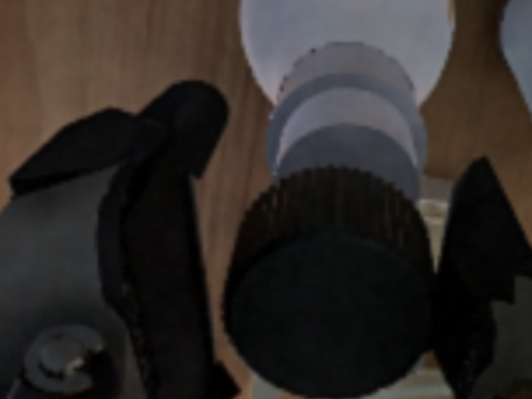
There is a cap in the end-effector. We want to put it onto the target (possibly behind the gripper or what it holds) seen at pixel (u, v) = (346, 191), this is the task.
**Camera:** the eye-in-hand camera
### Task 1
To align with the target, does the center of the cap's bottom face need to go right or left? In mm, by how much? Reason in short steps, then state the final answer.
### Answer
Leading end at (333, 252), target at (346, 191)
Gap along the axis ≈ 15.8 mm
Pushed straight on, it lands at (334, 206)
Its miss has a component of 11.0 px left
Scale that way ≈ 5.64 px/mm
Offset = 11.0 / 5.64 = 2.0 mm
=> Right, 2.0 mm
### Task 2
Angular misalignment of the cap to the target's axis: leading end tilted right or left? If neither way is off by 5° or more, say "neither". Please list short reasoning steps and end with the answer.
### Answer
Leading end at (333, 252)
10 mm back along its center line: (331, 287)
If it were straight, that would be at (331, 288)
The difference has a component of 0.0 px right
At about 6.67 px/mm, that's 0.0 / 6.67 = 0.0 mm
Its rear end leans asin(0.0 / 10) = 0° that way
=> neither
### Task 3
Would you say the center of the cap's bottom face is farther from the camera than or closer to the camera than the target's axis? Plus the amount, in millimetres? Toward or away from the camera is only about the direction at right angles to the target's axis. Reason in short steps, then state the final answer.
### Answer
Leading end at (333, 252), target at (346, 191)
Gap along the axis ≈ 15.8 mm
Pushed straight on, it lands at (334, 206)
Its miss has a component of 14.5 px farther from the camera
Scale that way ≈ 4.98 px/mm
Offset = 14.5 / 4.98 = 2.9 mm
=> Farther, 2.9 mm
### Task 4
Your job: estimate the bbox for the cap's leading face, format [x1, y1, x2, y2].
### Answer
[236, 164, 430, 330]
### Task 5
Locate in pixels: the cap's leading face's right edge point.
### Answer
(430, 255)
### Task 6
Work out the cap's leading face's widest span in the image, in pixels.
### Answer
194 px
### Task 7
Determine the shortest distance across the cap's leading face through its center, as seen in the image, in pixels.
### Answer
165 px
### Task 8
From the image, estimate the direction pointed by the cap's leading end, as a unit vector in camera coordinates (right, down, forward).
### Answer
[0.05, -0.48, 0.87]
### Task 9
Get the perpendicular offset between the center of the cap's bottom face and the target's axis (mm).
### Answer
3.5 mm
